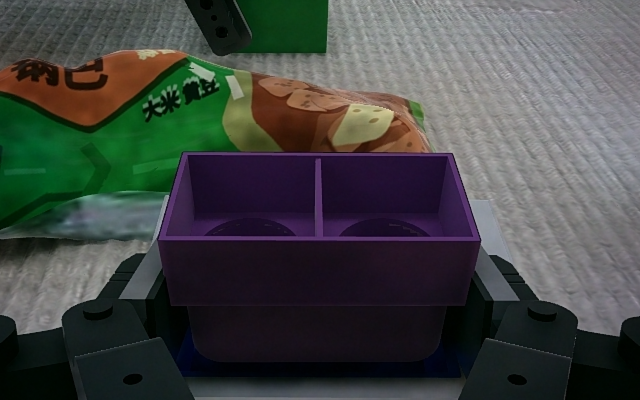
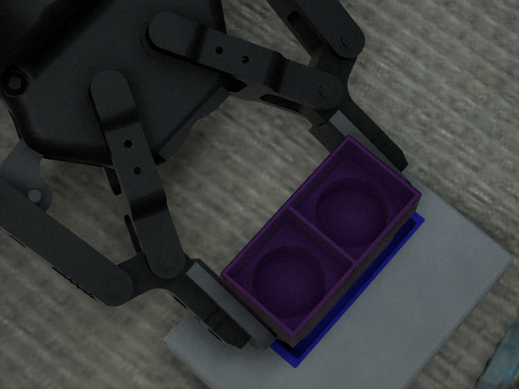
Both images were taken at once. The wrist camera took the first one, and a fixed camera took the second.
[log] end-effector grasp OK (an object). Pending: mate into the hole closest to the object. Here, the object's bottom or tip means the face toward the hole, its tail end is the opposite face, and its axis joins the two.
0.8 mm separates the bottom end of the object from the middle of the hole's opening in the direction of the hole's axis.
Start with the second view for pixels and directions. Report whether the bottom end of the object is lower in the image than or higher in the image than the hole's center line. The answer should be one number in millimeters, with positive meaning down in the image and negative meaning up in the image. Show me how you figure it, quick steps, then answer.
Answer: Bottom at (318, 262), hole at (322, 260)
Gap along the axis ≈ 0.8 mm
Pushed straight in, it lands at (318, 263)
Its miss has a component of 2.4 px down in the image
Scale that way ≈ 2.78 px/mm
Offset = 2.4 / 2.78 = 0.9 mm
Answer: 0.9
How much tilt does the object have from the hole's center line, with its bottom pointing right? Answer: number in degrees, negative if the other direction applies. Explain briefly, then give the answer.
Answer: Bottom at (318, 262)
30 mm back along its center line: (320, 240)
If it were straight, that would be at (319, 241)
The difference has a component of 1.6 px right
At about 3.07 px/mm, that's 1.6 / 3.07 = 0.5 mm
Its tail end leans asin(0.5 / 30) = 1° that way, so its bottom points left
Answer: -1
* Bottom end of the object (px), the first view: (316, 317)
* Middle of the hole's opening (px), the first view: (310, 317)
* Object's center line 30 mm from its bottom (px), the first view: (318, 225)
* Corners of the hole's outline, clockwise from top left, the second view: (346, 165), (417, 223), (297, 360), (226, 298)
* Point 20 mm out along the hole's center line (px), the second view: (323, 246)
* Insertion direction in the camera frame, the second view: [0.04, 0.28, 0.96]
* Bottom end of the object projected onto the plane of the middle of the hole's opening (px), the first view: (316, 319)
